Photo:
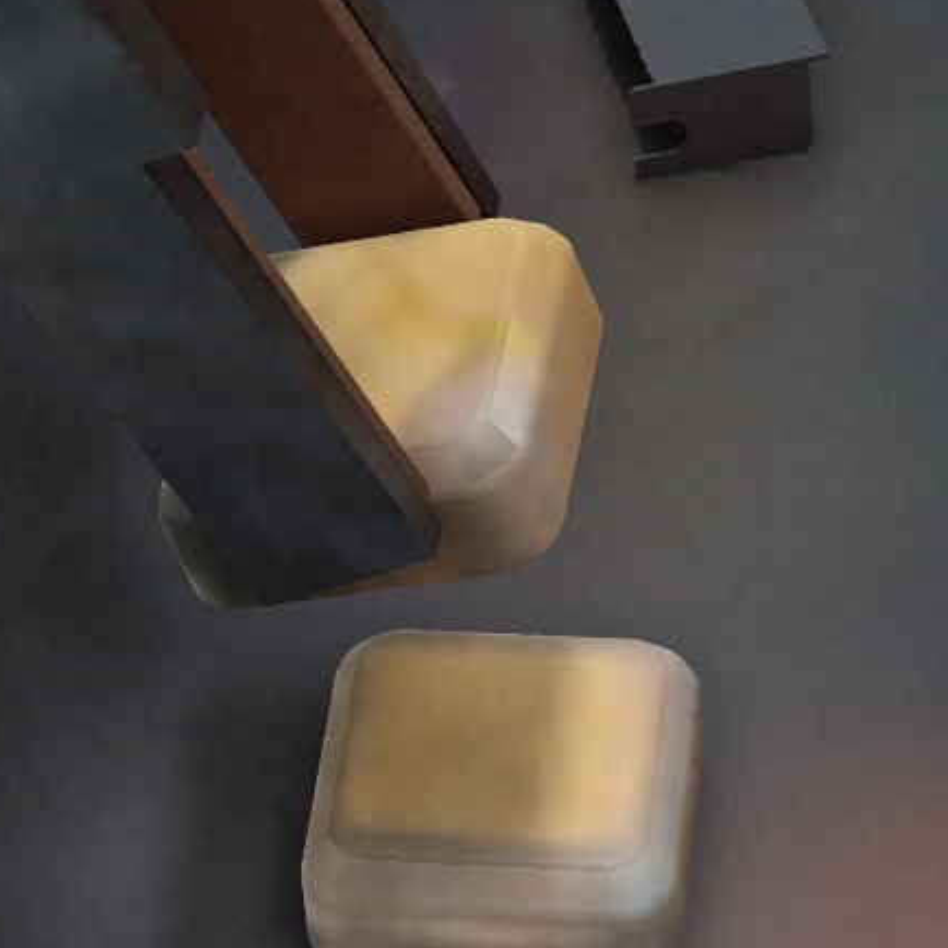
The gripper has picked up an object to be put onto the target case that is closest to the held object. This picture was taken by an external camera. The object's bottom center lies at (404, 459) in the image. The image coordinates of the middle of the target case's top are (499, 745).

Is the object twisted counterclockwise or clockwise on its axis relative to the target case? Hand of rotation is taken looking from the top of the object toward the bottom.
clockwise
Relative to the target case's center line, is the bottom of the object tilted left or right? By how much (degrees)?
right, 16°
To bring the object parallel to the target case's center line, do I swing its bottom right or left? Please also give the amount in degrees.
left, 16°
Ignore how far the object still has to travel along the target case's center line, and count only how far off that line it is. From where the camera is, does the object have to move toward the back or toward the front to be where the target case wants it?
front
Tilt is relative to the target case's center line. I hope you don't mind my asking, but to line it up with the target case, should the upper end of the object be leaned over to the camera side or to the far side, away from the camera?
Camera side
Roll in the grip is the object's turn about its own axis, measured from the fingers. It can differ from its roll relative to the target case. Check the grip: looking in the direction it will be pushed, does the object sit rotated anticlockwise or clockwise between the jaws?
It sits rotated clockwise between the jaws.
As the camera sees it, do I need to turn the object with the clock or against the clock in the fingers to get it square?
against
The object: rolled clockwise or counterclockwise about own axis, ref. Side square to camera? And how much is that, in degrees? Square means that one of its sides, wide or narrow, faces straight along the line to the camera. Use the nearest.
clockwise, 26°
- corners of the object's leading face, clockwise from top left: (258, 354), (613, 299), (560, 571), (188, 623)
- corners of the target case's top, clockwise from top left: (355, 620), (681, 634), (651, 876), (311, 860)
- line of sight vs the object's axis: 52°
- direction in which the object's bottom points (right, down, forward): [0.32, 0.70, 0.63]
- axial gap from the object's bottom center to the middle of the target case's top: 35 mm
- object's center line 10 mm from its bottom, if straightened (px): (396, 373)
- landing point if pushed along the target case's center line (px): (429, 739)
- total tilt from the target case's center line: 16°
